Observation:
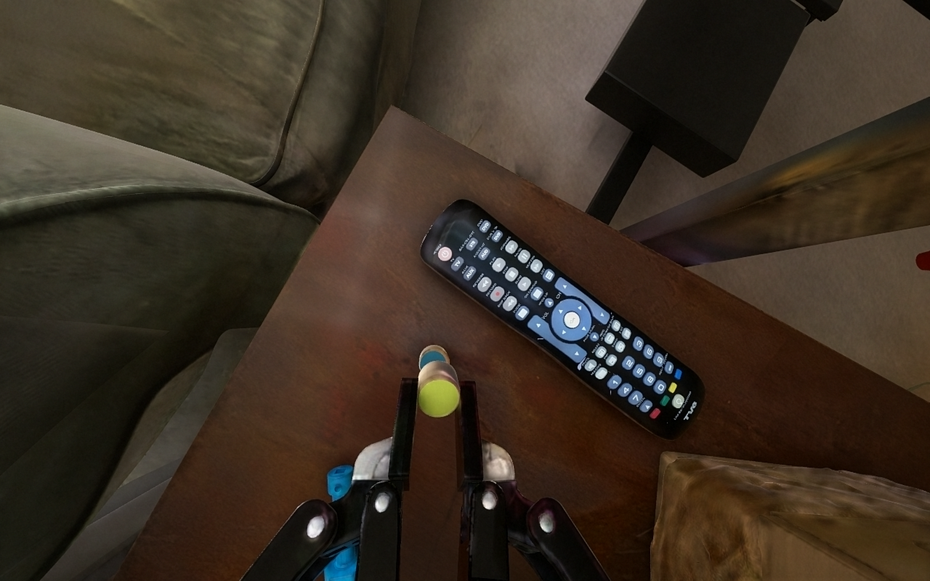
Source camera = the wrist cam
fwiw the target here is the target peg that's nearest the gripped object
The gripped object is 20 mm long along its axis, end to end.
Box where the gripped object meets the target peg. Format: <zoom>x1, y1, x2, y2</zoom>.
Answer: <zoom>370, 320, 470, 420</zoom>
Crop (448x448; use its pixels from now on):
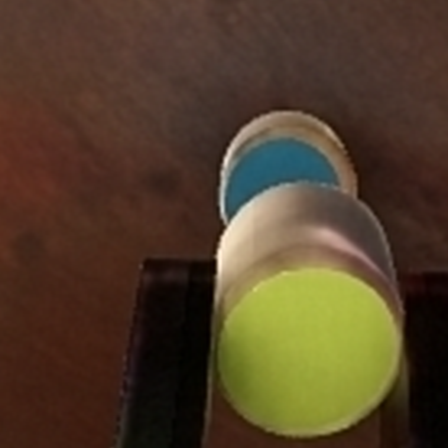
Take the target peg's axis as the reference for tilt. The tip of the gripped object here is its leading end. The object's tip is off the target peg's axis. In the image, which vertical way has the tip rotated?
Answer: Up
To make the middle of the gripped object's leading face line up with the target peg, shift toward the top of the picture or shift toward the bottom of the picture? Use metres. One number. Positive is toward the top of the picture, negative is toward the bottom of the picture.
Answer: 0.0017
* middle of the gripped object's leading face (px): (303, 262)
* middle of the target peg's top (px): (289, 195)
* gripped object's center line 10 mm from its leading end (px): (306, 303)
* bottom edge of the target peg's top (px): (288, 266)
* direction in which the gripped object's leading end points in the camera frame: [-0.12, -0.11, 0.99]
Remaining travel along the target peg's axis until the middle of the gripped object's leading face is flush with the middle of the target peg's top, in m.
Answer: Hard to tell when looking along the axis: about 0.0300 to 0.0490 m. A look from the side would settle it.
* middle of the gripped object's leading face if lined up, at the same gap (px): (297, 246)
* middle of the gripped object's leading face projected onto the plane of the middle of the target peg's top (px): (293, 208)
